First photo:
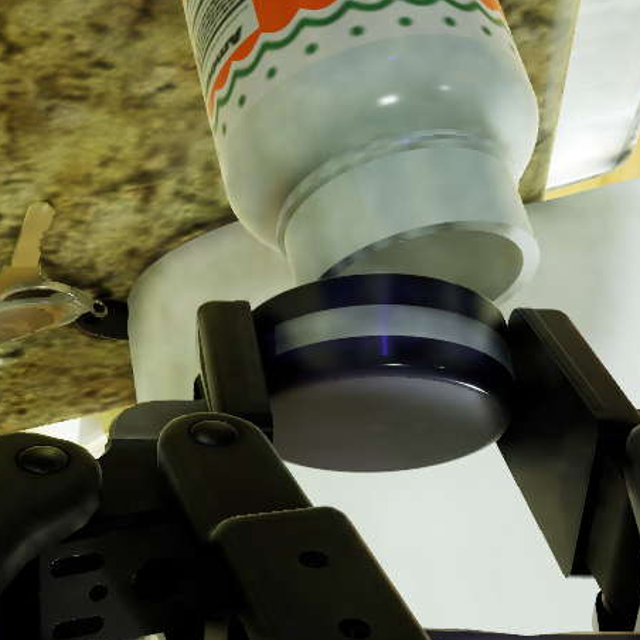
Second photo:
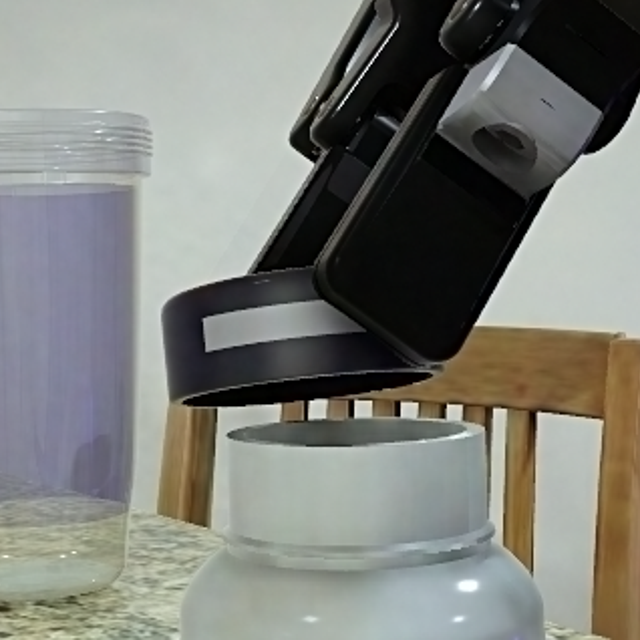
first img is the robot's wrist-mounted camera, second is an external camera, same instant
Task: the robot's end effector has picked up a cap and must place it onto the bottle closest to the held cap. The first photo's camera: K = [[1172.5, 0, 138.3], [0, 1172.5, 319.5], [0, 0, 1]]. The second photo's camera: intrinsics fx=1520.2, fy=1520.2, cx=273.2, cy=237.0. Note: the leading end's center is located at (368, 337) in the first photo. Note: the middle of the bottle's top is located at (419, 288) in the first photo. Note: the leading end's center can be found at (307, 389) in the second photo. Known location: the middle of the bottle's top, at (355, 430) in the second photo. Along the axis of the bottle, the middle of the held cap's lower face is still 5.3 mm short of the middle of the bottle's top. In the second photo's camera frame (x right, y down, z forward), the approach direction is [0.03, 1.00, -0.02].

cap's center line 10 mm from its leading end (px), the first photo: (371, 398)
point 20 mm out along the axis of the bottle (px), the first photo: (456, 408)
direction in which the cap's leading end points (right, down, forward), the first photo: [0.04, -0.88, 0.46]
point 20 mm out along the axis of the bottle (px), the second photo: (350, 286)
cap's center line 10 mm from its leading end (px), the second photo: (299, 321)
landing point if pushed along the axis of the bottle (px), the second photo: (308, 426)
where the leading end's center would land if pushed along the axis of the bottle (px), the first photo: (360, 307)
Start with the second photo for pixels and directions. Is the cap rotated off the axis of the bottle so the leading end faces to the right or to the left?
right
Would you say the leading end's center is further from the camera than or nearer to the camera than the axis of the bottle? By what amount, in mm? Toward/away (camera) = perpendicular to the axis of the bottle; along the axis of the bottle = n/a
further, 7 mm
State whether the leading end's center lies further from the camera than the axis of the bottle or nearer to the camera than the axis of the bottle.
further
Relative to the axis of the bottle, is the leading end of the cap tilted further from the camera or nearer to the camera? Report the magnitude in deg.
nearer, 10 degrees
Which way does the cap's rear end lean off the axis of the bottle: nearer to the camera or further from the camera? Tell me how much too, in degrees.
further, 10 degrees
